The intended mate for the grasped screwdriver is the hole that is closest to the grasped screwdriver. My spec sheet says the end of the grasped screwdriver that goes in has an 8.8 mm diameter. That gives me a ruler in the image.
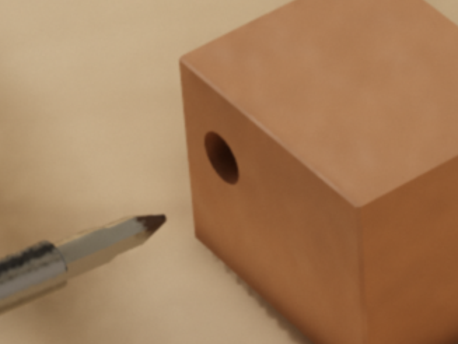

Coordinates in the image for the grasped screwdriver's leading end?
(164, 217)
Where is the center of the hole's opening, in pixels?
(221, 158)
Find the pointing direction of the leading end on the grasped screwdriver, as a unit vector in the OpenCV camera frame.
[0.81, -0.35, 0.47]
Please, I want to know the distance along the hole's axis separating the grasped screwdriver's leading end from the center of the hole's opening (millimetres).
13.4 mm
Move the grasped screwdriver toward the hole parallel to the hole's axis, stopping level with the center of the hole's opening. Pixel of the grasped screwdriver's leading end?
(229, 183)
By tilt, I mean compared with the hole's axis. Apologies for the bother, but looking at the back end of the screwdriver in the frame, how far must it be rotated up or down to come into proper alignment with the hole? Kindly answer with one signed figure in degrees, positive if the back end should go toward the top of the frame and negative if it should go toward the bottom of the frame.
-4°
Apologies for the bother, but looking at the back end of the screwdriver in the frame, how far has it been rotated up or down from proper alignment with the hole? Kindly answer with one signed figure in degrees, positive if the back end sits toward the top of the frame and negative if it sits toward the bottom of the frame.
+4°
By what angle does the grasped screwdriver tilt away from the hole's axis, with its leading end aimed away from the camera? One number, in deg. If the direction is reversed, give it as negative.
4
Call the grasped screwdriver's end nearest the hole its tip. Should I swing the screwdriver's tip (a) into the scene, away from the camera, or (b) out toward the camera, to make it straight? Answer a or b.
b
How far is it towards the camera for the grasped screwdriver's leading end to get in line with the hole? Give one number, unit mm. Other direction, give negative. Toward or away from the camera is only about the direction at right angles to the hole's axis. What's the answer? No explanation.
2.1
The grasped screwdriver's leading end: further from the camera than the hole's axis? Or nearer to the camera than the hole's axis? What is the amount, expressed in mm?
further, 2.1 mm
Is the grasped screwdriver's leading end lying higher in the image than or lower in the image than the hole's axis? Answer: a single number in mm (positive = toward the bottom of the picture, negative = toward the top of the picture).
4.5
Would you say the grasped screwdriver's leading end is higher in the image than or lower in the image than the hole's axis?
lower
